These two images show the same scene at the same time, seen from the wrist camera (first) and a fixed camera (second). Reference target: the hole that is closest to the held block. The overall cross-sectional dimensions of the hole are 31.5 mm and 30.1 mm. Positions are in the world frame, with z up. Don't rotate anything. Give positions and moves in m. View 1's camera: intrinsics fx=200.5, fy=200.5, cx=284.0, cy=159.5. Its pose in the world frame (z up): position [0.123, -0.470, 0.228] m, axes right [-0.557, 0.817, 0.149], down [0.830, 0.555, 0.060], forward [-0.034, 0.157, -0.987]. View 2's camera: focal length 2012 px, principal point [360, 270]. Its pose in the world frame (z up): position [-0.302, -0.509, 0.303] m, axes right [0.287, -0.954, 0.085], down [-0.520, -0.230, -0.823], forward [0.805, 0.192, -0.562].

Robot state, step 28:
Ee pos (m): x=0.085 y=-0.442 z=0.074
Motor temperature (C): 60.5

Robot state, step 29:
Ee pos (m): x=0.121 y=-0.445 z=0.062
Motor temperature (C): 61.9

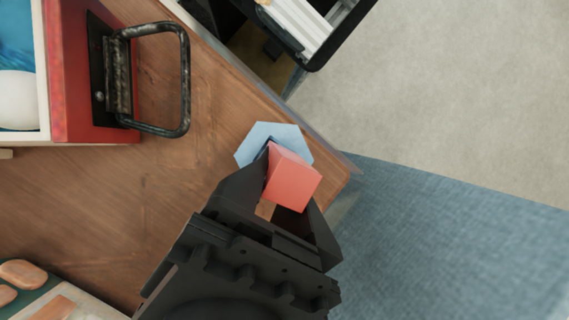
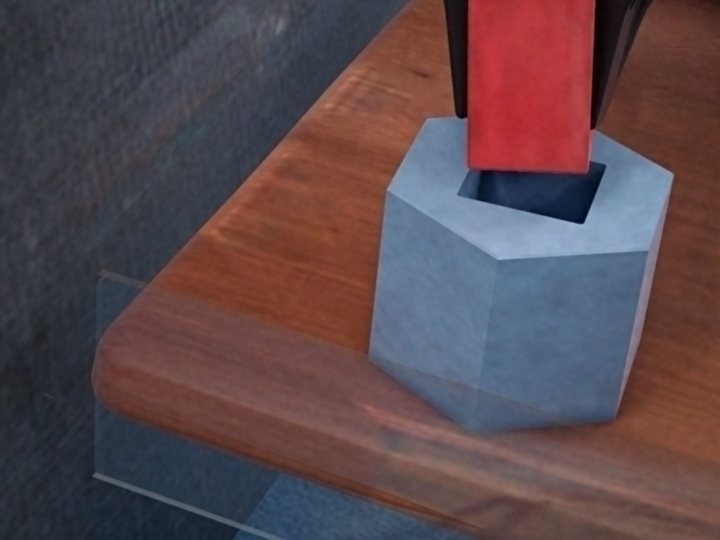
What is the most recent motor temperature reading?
61.9 C
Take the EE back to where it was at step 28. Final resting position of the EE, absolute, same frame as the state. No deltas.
x=0.085 y=-0.442 z=0.074
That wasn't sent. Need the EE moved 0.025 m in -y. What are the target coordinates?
x=0.121 y=-0.470 z=0.062
